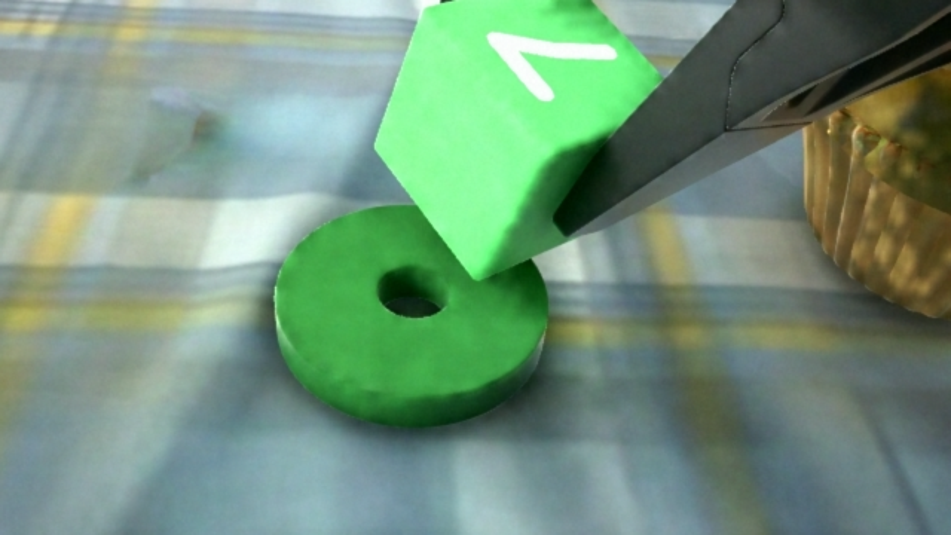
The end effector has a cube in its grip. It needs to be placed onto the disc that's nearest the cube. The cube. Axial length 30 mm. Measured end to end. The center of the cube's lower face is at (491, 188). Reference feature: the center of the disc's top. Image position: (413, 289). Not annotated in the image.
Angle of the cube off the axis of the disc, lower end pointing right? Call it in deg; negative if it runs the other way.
-14
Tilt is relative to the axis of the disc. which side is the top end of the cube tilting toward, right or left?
right
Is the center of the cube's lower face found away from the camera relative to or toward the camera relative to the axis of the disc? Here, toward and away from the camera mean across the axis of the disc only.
away
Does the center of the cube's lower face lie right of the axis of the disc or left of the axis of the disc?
right
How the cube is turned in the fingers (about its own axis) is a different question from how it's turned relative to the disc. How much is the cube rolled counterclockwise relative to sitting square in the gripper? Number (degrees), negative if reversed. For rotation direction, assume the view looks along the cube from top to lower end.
1
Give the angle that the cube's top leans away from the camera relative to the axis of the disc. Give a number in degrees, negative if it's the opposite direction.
-9
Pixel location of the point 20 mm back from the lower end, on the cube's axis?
(534, 104)
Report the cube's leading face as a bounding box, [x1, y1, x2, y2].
[370, 105, 607, 285]
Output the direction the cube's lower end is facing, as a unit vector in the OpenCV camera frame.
[-0.32, 0.58, 0.75]
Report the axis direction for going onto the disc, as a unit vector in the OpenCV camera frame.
[-0.09, 0.73, 0.68]
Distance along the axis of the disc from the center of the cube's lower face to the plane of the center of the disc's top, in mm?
9.1 mm
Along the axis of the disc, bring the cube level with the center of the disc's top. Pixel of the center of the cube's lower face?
(485, 229)
